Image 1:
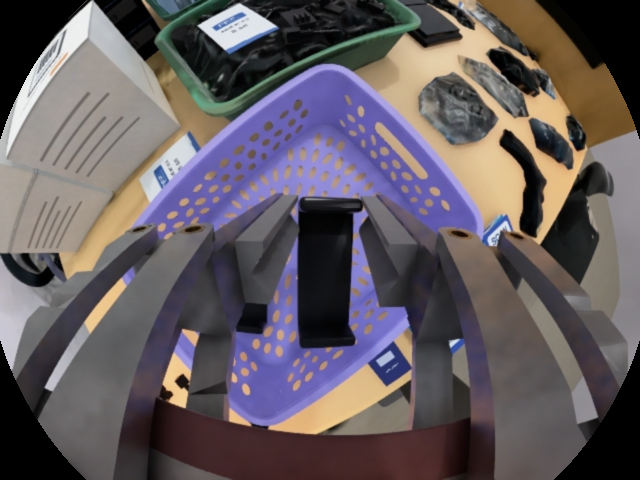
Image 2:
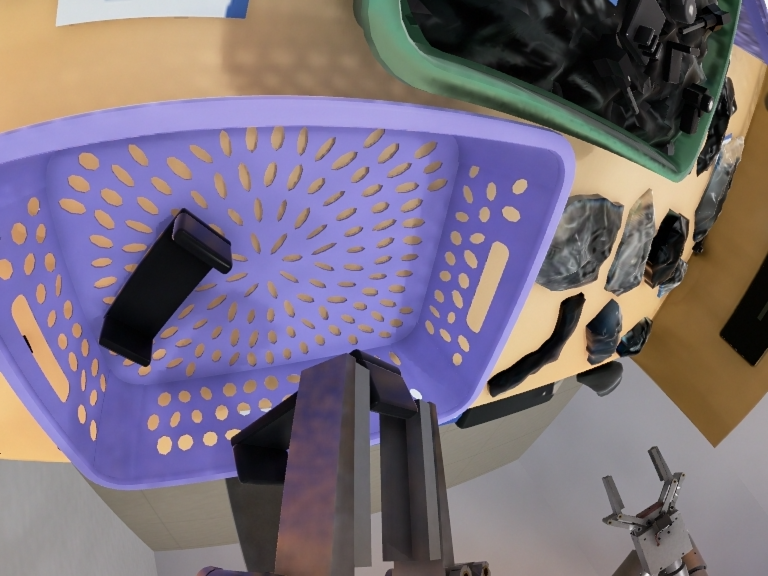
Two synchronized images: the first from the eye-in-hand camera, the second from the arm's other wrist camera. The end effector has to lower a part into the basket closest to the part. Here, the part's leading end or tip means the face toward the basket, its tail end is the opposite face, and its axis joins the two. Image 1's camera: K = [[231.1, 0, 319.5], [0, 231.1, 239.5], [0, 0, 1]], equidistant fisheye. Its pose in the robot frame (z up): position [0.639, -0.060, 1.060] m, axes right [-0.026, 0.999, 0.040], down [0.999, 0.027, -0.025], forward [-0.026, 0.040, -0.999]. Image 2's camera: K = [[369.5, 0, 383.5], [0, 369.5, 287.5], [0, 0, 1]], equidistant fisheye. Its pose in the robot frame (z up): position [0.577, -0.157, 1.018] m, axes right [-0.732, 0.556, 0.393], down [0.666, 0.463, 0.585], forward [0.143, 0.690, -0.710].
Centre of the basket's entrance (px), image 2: (289, 358)
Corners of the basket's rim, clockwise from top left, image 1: (116, 258), (331, 63), (484, 228), (261, 426)
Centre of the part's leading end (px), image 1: (324, 269)
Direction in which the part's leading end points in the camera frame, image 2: [-0.36, -0.69, 0.63]
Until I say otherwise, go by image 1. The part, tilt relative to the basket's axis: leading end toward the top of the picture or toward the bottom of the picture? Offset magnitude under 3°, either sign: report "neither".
Up
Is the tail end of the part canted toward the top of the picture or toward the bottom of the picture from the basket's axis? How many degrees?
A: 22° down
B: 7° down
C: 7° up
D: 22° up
B
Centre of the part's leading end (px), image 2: (309, 406)
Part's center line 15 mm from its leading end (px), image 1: (328, 275)
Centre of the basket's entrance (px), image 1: (290, 245)
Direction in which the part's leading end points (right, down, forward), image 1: [-0.12, -0.09, 0.99]
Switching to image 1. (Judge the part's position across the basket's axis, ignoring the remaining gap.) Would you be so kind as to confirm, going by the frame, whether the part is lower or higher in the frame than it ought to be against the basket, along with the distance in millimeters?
Lower, 13.3 mm
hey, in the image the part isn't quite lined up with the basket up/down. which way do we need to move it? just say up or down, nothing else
up
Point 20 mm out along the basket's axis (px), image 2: (303, 399)
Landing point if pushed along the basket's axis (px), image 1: (323, 267)
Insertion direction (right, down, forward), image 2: [-0.39, -0.58, 0.71]
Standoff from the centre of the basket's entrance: 7.7 mm
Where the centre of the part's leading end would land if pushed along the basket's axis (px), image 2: (304, 392)
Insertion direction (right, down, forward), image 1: [-0.04, 0.02, 1.00]
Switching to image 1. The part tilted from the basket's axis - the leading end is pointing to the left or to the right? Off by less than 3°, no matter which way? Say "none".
Left
